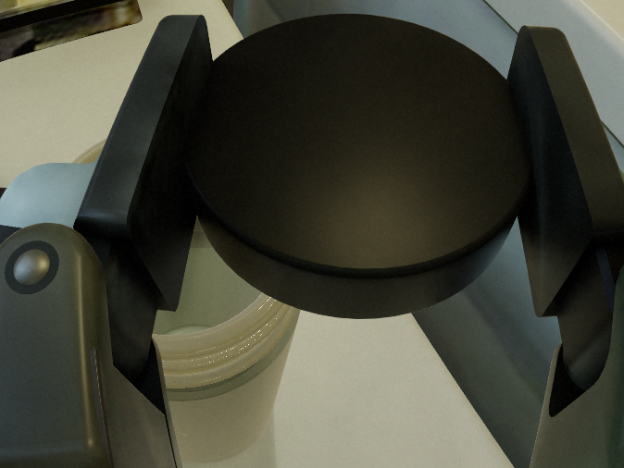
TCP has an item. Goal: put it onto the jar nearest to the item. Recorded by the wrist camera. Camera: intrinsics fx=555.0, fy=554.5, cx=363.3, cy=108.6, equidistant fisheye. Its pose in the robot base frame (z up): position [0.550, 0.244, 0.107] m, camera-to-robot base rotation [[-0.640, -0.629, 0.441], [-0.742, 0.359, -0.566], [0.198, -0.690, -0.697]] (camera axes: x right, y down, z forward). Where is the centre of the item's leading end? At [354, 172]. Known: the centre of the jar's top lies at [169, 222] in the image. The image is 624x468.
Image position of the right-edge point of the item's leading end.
[510, 172]
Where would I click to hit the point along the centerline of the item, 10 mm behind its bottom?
[358, 129]
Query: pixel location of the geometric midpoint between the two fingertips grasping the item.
[359, 58]
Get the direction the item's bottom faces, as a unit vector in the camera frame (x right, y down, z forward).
[-0.06, 0.70, 0.71]
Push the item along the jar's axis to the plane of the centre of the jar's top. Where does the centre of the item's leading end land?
[347, 197]
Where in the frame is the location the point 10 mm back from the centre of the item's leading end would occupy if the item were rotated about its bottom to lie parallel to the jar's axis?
[367, 130]
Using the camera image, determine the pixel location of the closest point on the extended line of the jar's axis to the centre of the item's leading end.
[165, 196]
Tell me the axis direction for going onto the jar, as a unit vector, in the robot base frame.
[0.00, 0.00, -1.00]
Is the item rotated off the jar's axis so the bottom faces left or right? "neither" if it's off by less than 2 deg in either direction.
Right
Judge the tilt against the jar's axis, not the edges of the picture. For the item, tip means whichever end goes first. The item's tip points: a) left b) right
b
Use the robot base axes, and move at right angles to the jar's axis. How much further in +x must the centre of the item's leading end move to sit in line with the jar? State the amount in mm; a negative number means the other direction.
11.2
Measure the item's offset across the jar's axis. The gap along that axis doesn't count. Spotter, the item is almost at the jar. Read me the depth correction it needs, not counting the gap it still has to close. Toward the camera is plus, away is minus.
+8.5 mm
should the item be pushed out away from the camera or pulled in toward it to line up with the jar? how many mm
pulled in toward the camera, 8.5 mm
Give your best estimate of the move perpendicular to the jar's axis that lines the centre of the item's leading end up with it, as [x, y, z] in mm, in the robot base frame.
[11.2, 27.5, 0.0]
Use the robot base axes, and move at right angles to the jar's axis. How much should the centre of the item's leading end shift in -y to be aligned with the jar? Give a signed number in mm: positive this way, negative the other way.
-27.5
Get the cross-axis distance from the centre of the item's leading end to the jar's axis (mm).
29.7
